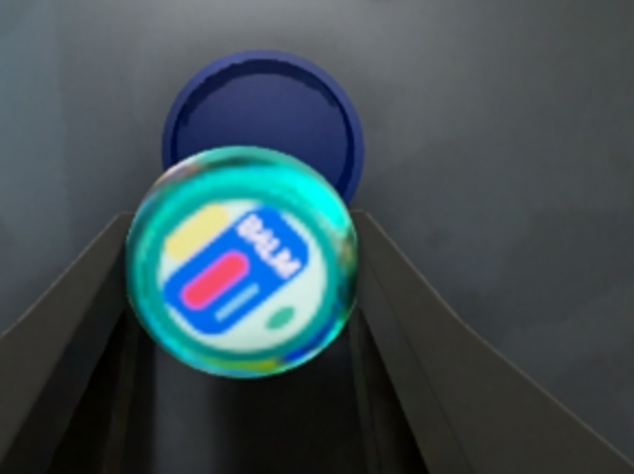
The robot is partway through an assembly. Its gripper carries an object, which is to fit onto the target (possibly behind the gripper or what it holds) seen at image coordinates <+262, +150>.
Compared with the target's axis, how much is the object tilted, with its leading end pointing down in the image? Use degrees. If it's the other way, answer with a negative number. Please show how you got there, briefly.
Leading end at (242, 253)
10 mm back along its center line: (241, 291)
If it were straight, that would be at (241, 278)
The difference has a component of 13.1 px down in the image
At about 6.92 px/mm, that's 13.1 / 6.92 = 1.9 mm
Its rear end leans asin(1.9 / 10) = 11° that way, so its leading end points up in the image
So: -11
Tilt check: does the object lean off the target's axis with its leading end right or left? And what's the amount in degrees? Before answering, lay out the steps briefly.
Leading end at (242, 253)
10 mm back along its center line: (241, 291)
If it were straight, that would be at (241, 278)
The difference has a component of 0.1 px left
At about 6.93 px/mm, that's 0.1 / 6.93 = 0.0 mm
Its rear end leans asin(0.0 / 10) = 0° that way
So: 0 degrees
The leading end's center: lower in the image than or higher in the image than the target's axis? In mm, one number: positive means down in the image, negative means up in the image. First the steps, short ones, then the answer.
Leading end at (242, 253), target at (262, 150)
Gap along the axis ≈ 7.2 mm
Pushed straight on, it lands at (242, 239)
Its miss has a component of 88.2 px down in the image
Scale that way ≈ 5.84 px/mm
Offset = 88.2 / 5.84 = 15.1 mm
So: 15.1
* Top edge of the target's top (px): (262, 48)
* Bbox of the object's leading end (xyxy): [129, 146, 356, 354]
